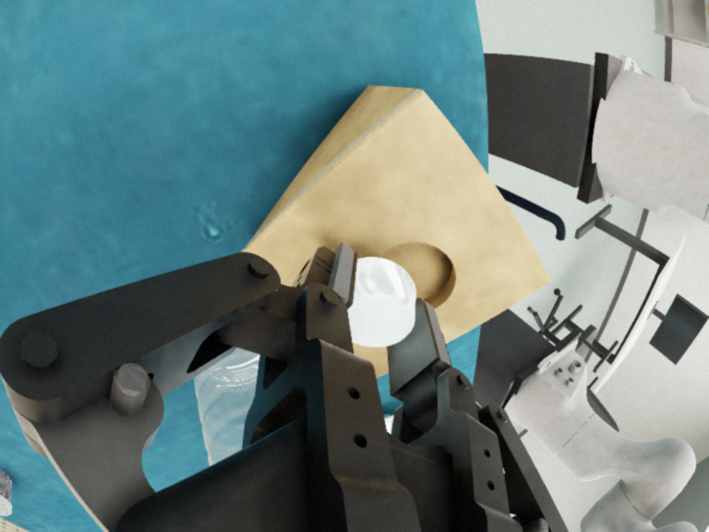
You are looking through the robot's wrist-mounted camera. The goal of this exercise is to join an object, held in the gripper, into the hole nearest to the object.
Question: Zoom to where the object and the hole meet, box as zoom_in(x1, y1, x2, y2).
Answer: zoom_in(250, 150, 530, 430)
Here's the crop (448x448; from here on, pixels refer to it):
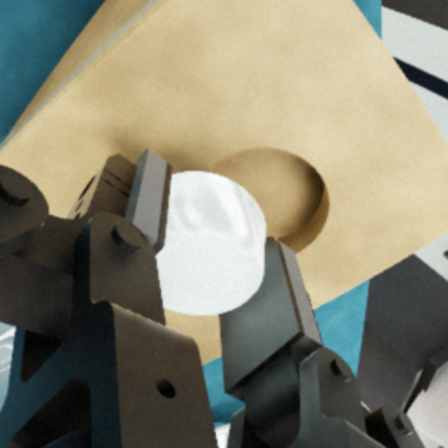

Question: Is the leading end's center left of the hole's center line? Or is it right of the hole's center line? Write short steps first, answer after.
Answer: Leading end at [200, 224], hole at [260, 209]
Gap along the axis ≈ 12.5 mm
Pushed straight in, it lands at [202, 196]
Its miss has a component of 57.9 px left
Scale that way ≈ 3.76 px/mm
Offset = 57.9 / 3.76 = 15.4 mm
Answer: left

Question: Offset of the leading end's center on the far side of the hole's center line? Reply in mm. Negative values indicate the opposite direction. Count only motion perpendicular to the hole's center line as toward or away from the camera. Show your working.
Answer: Leading end at [200, 224], hole at [260, 209]
Gap along the axis ≈ 12.5 mm
Pushed straight in, it lands at [202, 196]
Its miss has a component of 11.8 px toward the camera
Scale that way ≈ 3.12 px/mm
Offset = 11.8 / 3.12 = 3.8 mm
Answer: -3.8

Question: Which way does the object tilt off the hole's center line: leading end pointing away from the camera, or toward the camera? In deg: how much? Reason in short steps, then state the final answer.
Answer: If it were straight, the object would be seen about 36° from end-on
It's seen about 40° from end-on
Its tail end leans 40 - 36 = 4° away from the camera, so its leading end points toward the camera
Answer: 4° toward
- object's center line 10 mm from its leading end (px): [194, 252]
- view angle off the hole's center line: 35°
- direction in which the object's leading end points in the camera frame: [0.18, -0.57, 0.80]
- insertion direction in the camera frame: [0.11, -0.53, 0.84]
